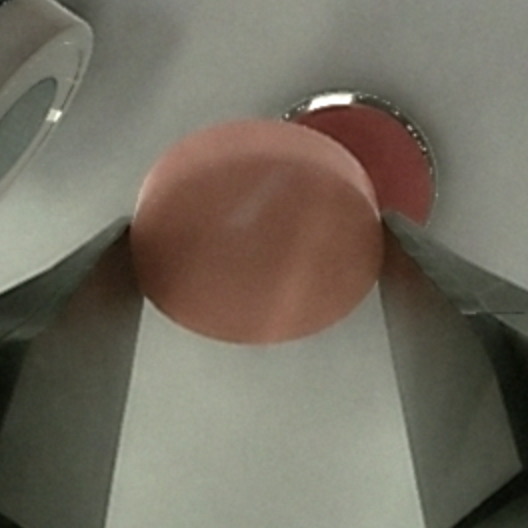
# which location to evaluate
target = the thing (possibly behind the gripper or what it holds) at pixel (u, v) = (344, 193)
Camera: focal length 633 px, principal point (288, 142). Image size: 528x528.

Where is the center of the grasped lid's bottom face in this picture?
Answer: (257, 221)

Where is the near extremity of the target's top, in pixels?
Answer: (334, 106)

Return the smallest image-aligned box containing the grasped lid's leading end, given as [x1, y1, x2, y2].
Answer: [137, 118, 376, 306]

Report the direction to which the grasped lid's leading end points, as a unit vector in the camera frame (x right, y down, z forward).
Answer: [-0.03, -0.53, 0.85]

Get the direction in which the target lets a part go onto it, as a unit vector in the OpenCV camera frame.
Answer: [-0.01, -0.19, 0.98]

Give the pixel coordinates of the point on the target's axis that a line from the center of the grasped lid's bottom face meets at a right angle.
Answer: (354, 223)

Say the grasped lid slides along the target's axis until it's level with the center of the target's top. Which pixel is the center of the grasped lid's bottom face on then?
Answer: (261, 191)

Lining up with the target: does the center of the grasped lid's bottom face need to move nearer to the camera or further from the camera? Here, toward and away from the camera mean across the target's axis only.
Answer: Further

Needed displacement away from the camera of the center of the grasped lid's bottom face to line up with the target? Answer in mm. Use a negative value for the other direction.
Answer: 3.4

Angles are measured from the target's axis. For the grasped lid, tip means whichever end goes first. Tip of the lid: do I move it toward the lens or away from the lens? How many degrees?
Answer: Away from the lens, 21.1°

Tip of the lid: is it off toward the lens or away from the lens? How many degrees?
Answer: Toward the lens, 21.1°
